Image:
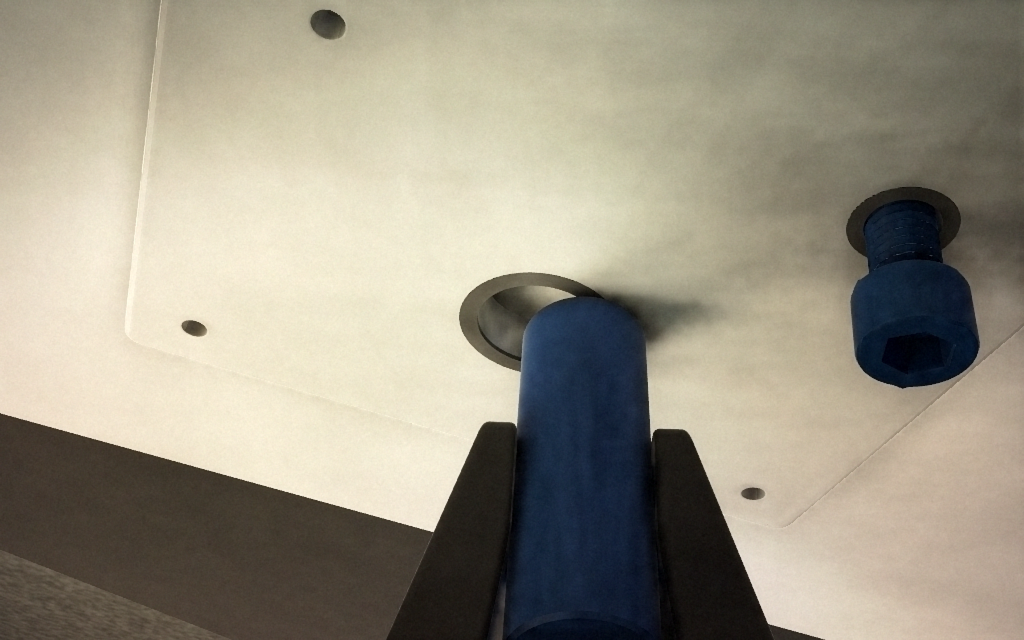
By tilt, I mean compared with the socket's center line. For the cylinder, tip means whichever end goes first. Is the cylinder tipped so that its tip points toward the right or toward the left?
Its tip points toward the left.
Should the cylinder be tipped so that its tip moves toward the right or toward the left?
Its tip should move toward the right.
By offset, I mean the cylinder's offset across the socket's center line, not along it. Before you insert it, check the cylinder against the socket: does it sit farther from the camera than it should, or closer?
Closer
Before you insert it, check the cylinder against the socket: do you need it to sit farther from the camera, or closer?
Farther
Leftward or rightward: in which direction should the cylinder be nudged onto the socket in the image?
Leftward
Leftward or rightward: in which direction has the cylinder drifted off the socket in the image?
Rightward
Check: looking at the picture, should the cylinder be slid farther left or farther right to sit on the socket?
Farther left
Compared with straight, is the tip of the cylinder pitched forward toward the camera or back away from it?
The tip is pitched back away from the camera.
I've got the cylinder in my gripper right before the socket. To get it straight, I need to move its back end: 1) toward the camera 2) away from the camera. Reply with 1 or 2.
2
